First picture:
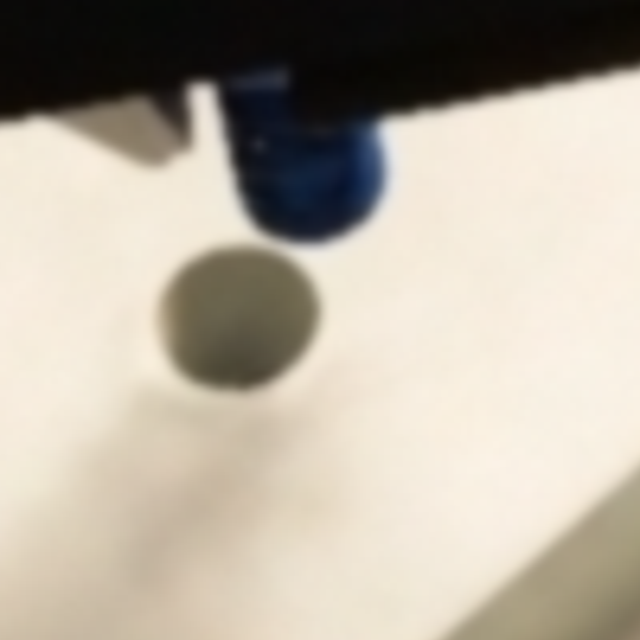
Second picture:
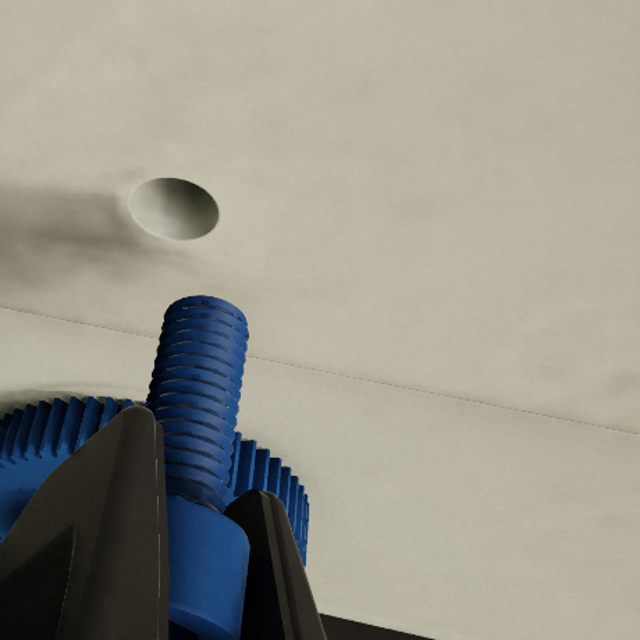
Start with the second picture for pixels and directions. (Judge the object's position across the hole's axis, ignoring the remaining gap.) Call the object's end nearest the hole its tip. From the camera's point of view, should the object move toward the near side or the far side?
Toward the near side.
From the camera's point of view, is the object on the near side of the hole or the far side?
The far side.
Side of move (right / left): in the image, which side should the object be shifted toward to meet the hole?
Left
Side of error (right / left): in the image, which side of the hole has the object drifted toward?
Right
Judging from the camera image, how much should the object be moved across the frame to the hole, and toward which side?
5.2 mm toward the left
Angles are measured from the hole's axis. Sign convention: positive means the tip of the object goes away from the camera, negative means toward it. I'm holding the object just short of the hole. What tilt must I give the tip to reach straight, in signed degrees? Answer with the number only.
2
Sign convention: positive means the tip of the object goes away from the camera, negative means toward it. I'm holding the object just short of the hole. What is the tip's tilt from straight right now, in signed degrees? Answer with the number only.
-2
